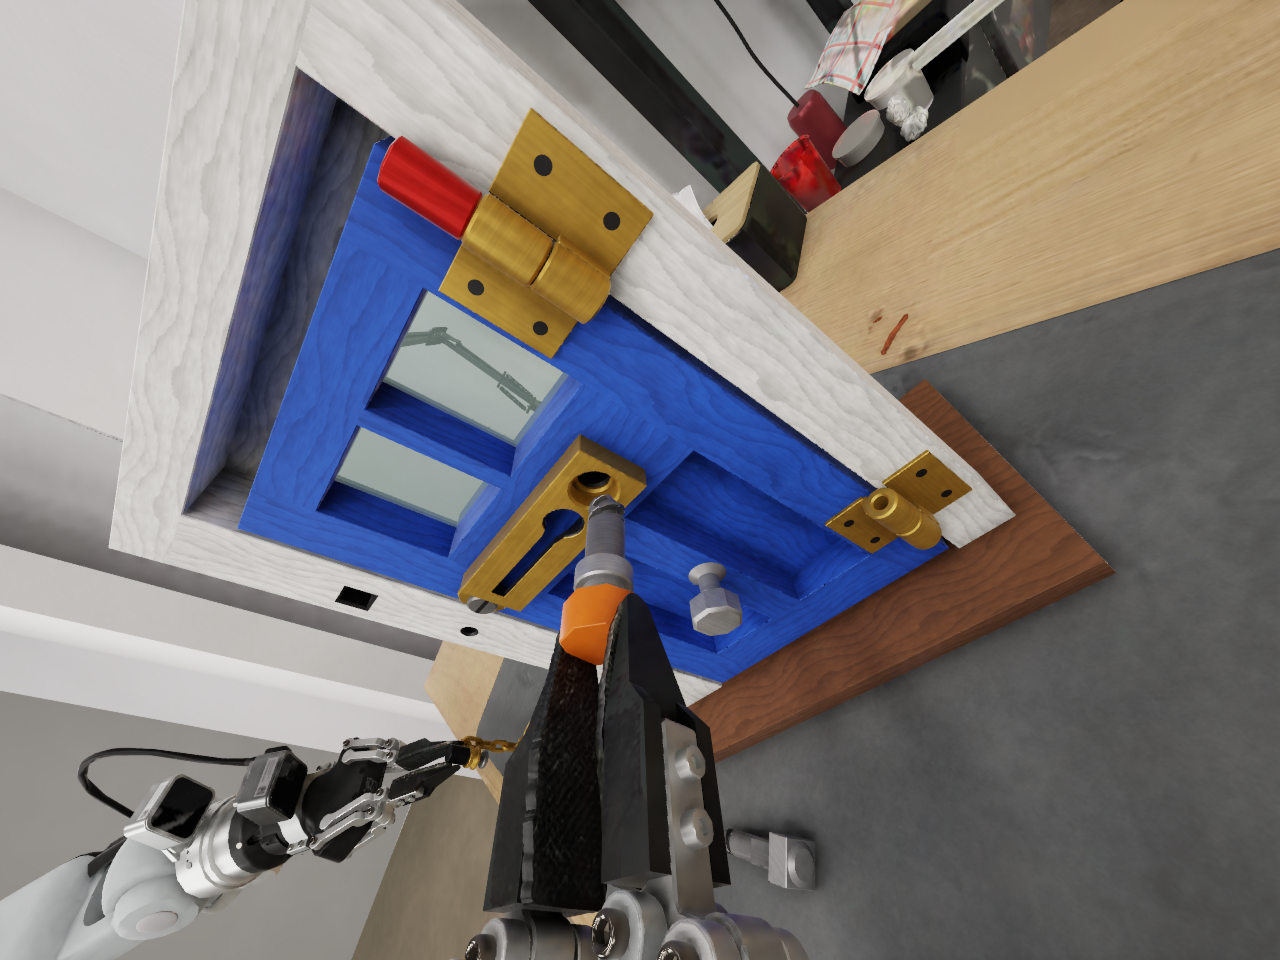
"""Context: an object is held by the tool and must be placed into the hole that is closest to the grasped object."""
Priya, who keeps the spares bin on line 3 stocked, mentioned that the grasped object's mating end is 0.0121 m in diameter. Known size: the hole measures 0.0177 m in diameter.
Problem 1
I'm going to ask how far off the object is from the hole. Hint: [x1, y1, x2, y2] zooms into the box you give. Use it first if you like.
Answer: [490, 380, 710, 600]
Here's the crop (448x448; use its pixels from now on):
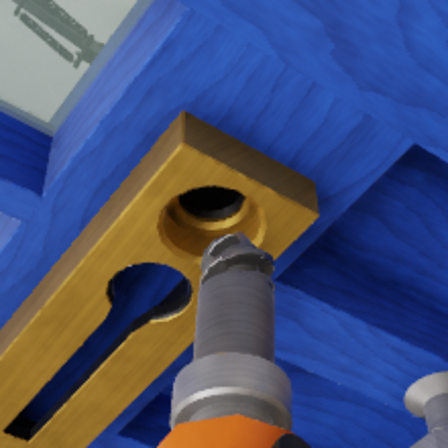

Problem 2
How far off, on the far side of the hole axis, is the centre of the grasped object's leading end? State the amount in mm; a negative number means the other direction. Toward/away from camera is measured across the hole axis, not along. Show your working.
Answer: Leading end at (239,235), hole at (212,225)
Gap along the axis ≈ 12.2 mm
Pushed straight in, it lands at (237,187)
Its miss has a component of 37.1 px nearer to the camera
Scale that way ≈ 4.16 px/mm
Offset = 37.1 / 4.16 = 8.9 mm
=> -8.9

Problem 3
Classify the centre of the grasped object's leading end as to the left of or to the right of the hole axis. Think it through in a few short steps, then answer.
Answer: Leading end at (239,235), hole at (212,225)
Gap along the axis ≈ 12.2 mm
Pushed straight in, it lands at (237,187)
Its miss has a component of 25.9 px to the right
Scale that way ≈ 5.6 px/mm
Offset = 25.9 / 5.6 = 4.6 mm
=> right

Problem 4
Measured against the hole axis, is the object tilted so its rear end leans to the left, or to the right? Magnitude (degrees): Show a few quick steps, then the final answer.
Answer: Leading end at (239,235)
30 mm back along its center line: (233,380)
If it were straight, that would be at (244,378)
The difference has a component of 11.5 px to the left
At about 6.93 px/mm, that's 11.5 / 6.93 = 1.7 mm
Its rear end leans asin(1.7 / 30) = 3° that way, so its leading end points to the right
=> left, 3°

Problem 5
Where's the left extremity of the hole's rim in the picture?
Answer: (162,226)

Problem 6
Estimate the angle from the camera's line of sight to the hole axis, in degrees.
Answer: 43°

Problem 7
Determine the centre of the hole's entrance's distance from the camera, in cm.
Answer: 18.1 cm
